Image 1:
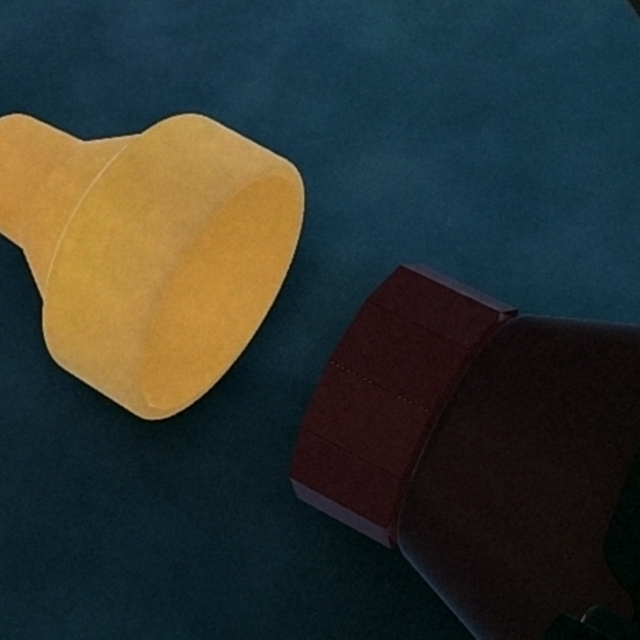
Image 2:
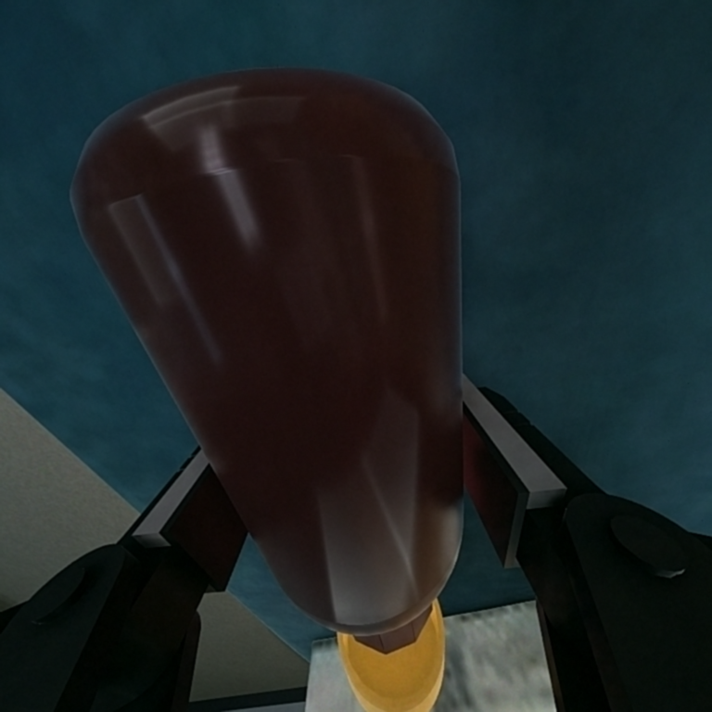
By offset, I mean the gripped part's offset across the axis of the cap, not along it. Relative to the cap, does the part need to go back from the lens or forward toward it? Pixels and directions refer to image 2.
Forward toward the lens, 1.6 mm.
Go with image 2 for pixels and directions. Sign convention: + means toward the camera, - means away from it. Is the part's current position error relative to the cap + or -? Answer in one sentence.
The error is -.
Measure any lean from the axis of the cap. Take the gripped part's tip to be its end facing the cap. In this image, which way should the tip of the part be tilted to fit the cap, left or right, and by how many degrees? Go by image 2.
Left, 3 degrees
